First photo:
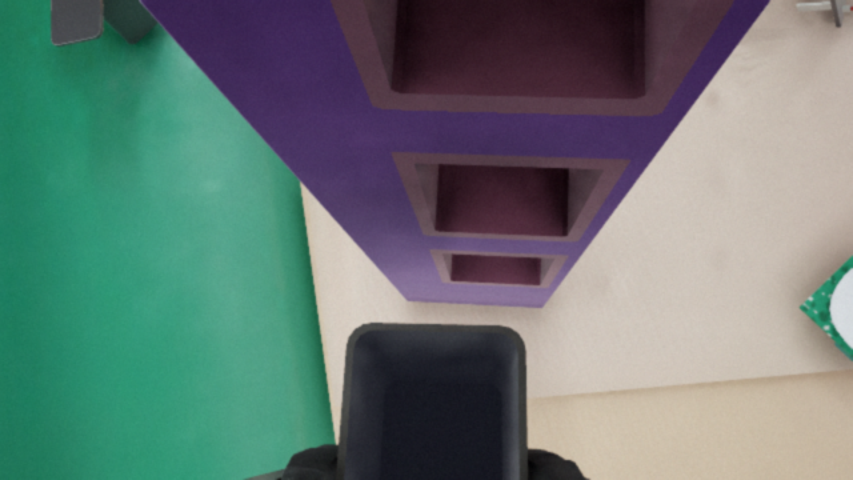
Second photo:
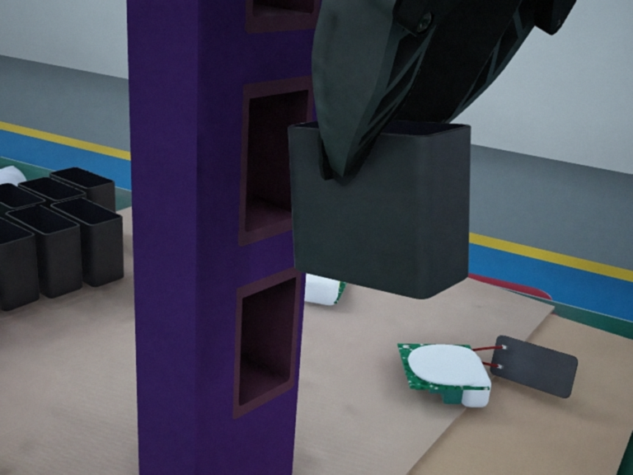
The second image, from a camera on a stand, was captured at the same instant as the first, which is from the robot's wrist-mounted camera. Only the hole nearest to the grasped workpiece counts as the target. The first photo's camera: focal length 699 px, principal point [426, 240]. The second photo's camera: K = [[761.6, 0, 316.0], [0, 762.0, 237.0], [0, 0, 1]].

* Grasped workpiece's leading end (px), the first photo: [440, 355]
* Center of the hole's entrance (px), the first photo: [503, 206]
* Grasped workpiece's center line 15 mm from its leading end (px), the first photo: [438, 435]
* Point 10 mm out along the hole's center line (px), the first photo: [501, 256]
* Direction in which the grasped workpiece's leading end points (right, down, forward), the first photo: [0.03, -0.93, 0.36]
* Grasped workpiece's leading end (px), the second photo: [314, 192]
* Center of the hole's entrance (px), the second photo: [276, 161]
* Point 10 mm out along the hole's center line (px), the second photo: [295, 167]
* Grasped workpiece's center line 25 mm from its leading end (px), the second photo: [371, 200]
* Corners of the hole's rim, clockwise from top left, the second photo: [249, 98], [308, 89], [300, 215], [244, 232]
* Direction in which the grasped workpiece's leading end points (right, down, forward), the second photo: [-0.76, -0.15, 0.63]
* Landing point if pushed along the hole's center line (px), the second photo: [255, 170]
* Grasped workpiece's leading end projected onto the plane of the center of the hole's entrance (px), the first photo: [448, 206]
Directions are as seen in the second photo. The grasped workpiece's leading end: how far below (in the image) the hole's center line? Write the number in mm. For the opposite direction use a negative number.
6
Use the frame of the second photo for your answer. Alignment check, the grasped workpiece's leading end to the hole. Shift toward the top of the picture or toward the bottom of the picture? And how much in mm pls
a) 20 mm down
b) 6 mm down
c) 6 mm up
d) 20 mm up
c
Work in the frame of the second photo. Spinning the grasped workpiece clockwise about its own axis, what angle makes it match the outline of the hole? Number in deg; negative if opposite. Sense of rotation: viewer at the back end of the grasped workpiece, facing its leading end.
-1
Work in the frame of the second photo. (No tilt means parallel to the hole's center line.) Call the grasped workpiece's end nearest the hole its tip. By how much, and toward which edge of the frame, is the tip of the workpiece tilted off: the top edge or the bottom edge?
9° toward the bottom edge
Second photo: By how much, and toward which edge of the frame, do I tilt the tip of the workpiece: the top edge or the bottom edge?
9° toward the top edge
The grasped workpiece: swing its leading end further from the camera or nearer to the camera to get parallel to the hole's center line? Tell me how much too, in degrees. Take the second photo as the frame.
2° nearer
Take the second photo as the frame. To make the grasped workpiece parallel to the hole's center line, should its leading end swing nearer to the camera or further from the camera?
Nearer
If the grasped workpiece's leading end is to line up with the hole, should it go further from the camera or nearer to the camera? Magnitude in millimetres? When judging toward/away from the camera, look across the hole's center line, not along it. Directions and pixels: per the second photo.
9 mm further
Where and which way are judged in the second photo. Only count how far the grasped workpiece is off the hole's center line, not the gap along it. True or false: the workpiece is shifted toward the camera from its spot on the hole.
True
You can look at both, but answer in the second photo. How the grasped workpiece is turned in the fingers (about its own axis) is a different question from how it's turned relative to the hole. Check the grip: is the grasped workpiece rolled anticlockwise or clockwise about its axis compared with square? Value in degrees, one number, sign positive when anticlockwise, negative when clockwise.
1
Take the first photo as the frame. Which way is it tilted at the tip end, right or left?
left
